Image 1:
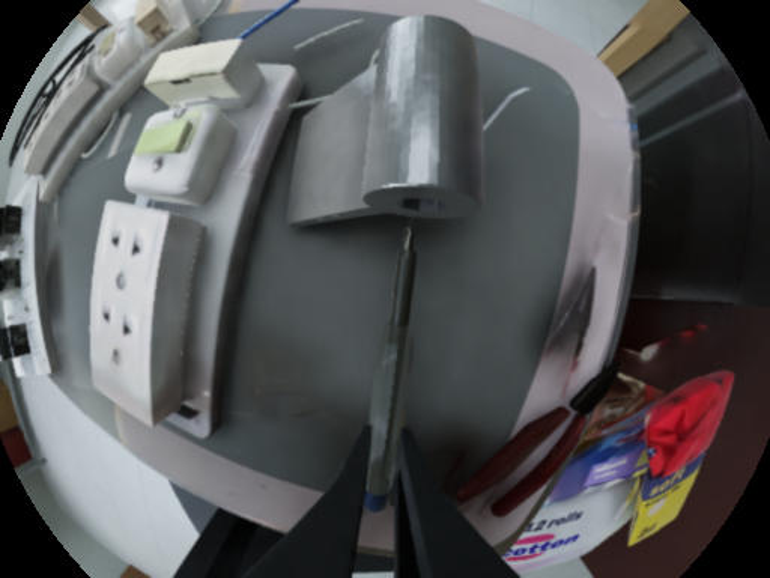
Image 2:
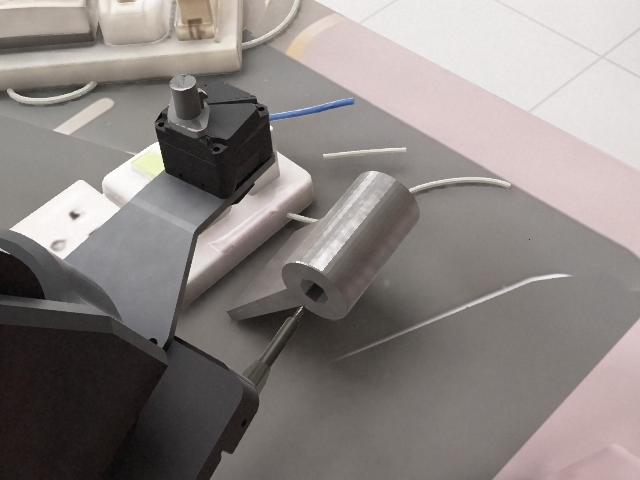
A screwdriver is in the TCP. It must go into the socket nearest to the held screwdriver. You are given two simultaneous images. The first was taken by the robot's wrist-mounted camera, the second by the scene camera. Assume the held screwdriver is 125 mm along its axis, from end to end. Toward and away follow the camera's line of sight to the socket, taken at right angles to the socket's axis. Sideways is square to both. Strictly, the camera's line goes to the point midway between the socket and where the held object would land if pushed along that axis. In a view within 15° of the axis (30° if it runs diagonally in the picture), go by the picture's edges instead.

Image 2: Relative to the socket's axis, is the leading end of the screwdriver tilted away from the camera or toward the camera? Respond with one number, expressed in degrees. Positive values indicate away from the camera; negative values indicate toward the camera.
-10

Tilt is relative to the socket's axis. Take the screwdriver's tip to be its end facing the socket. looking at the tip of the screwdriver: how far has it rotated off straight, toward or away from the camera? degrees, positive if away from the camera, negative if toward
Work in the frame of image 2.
-10°

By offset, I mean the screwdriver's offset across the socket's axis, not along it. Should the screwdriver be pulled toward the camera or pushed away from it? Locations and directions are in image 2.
pulled

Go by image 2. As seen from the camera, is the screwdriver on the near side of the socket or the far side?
far

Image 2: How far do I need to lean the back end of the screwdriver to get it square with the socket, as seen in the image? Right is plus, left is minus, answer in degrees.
-4°
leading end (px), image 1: (410, 221)
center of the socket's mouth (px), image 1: (422, 205)
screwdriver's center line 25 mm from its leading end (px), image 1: (401, 307)
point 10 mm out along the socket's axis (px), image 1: (419, 242)
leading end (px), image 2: (305, 304)
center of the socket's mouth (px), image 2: (313, 291)
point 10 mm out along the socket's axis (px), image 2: (299, 309)
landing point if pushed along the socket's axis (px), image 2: (310, 298)
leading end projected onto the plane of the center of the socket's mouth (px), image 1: (411, 209)
